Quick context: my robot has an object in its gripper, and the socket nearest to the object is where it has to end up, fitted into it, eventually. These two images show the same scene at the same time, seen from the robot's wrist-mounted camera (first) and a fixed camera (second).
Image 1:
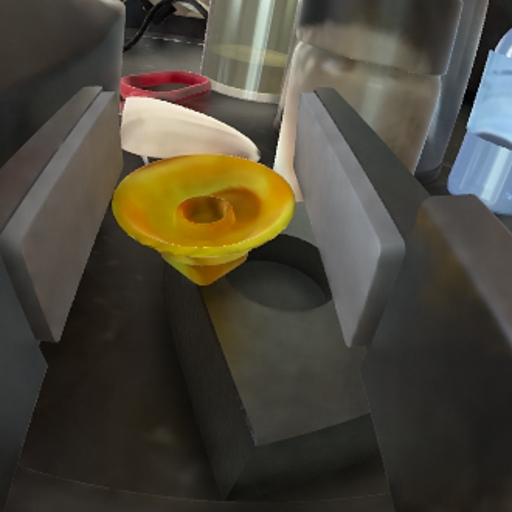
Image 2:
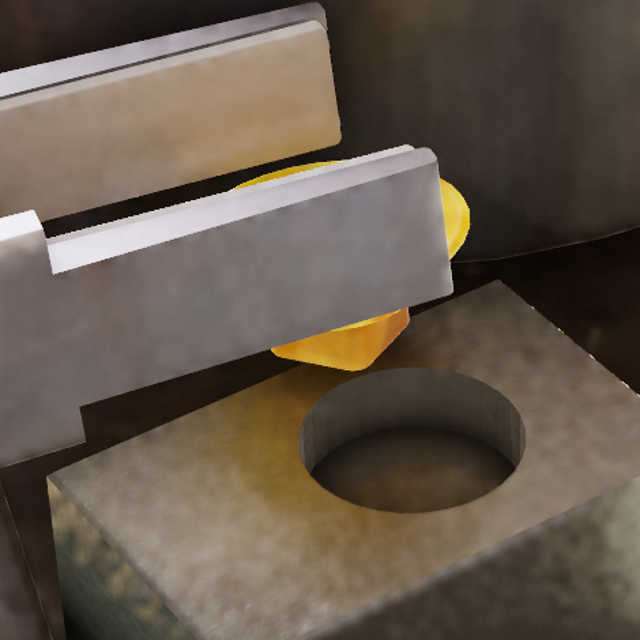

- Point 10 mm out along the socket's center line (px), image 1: [291, 234]
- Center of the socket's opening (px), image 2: [411, 438]
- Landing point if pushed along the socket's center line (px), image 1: [202, 269]
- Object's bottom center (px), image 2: [340, 337]
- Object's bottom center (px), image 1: [204, 257]

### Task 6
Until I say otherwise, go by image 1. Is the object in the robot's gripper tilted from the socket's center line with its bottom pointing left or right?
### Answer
Right

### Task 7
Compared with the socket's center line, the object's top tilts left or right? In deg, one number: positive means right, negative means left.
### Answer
-7
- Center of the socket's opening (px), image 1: [281, 267]
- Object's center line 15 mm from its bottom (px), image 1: [203, 201]
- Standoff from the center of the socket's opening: 4 mm

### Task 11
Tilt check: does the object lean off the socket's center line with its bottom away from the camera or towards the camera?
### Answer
Away
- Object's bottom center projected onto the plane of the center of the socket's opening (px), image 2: [341, 358]

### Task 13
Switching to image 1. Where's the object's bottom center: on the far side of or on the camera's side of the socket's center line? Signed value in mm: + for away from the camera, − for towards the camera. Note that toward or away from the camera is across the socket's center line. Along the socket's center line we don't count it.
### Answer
-7

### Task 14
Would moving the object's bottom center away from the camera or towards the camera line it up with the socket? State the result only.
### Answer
Away

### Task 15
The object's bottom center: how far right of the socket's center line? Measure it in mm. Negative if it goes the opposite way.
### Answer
-18

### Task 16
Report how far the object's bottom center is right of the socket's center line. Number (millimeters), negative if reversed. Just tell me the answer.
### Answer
-18

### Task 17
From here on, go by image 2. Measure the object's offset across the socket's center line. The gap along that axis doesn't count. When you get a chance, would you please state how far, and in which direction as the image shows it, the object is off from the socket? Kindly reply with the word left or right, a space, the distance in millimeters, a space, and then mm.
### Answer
left 9 mm

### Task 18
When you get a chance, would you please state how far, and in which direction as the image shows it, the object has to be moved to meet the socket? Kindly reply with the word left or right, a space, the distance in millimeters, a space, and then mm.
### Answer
right 9 mm

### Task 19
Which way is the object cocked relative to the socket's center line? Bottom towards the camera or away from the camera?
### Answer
Towards
